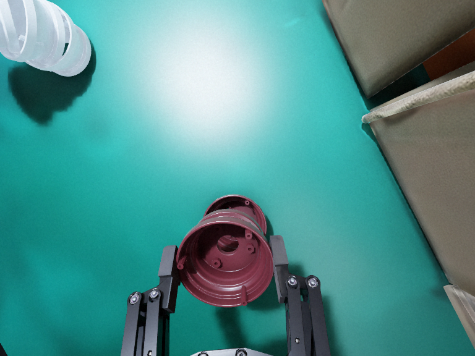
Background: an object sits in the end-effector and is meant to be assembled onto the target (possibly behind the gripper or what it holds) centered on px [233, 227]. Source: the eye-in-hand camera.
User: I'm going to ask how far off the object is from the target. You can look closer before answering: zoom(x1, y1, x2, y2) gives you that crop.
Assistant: zoom(170, 160, 310, 300)
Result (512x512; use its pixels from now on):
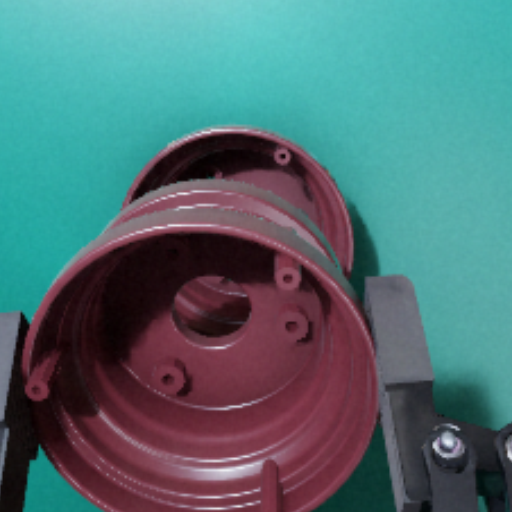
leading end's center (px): [213, 302]
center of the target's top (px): [233, 246]
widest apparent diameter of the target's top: 241 px
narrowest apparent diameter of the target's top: 233 px
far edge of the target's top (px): [199, 357]
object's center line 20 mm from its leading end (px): [203, 363]
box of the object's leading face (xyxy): [83, 178, 346, 417]
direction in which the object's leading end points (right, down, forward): [0.04, -0.23, 0.97]
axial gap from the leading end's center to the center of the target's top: 37.1 mm
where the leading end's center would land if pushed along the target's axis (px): [231, 245]
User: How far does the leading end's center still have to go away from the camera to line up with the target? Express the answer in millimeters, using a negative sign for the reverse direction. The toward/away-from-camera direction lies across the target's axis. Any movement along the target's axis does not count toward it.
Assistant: 0.0
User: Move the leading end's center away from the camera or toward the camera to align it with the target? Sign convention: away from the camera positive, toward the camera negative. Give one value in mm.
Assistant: 0.0
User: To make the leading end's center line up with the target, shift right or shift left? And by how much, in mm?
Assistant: 0.6 mm right
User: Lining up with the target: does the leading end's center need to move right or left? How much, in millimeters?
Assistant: 0.6 mm right
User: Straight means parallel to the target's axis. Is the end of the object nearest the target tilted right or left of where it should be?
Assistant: left
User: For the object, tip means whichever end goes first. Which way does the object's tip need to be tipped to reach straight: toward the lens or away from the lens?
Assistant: Away from the lens, by 8°.
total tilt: 9°
